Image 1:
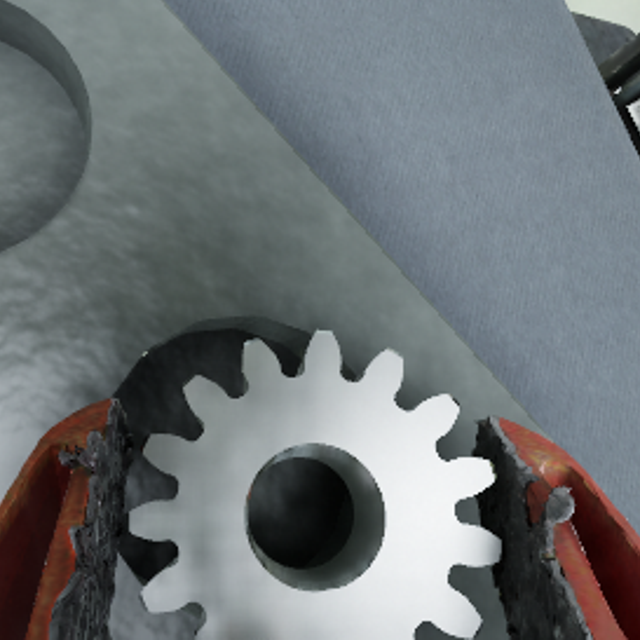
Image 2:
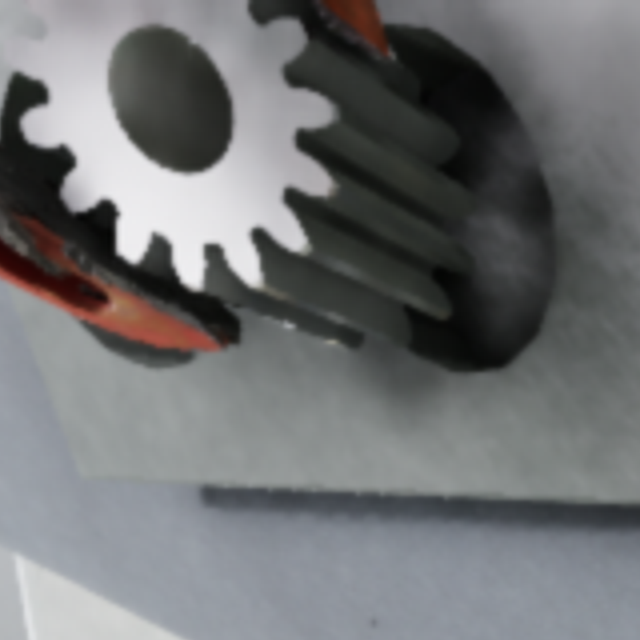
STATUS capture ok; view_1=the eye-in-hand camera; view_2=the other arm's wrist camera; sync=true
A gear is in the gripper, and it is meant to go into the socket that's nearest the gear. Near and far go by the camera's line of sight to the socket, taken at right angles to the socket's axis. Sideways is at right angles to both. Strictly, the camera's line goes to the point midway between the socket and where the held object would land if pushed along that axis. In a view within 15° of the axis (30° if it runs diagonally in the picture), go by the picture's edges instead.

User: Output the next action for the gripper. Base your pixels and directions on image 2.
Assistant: Tilt the gear's tail end 10° down in the image and 10° farther from the camera, pivoting on its leading end. Shift the gear 2.1 mm up in the image and 8.8 mm closer to the camera. Then slide it straight in.
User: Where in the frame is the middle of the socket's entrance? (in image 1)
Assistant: [246, 463]
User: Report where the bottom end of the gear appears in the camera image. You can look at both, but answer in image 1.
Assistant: [300, 511]
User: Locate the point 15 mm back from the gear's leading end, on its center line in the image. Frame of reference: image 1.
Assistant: [308, 513]
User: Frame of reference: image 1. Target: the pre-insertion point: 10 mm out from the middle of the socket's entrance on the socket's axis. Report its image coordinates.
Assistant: [264, 464]
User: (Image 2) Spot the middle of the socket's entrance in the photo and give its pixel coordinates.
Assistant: [433, 209]
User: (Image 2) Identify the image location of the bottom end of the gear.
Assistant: [341, 195]
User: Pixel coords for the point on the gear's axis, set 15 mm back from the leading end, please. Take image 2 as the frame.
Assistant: [247, 143]
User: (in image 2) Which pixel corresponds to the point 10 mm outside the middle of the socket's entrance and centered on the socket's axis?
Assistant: [370, 188]
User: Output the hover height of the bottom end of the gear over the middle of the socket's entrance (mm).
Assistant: 7.2
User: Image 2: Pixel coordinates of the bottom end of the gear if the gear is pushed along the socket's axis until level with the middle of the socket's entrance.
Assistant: [388, 209]
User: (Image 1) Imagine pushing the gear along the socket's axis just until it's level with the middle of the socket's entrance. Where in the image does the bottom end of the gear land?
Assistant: [285, 508]
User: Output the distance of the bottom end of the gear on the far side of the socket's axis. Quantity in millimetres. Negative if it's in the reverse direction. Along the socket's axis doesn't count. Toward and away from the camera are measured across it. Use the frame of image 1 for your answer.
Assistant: 7.2
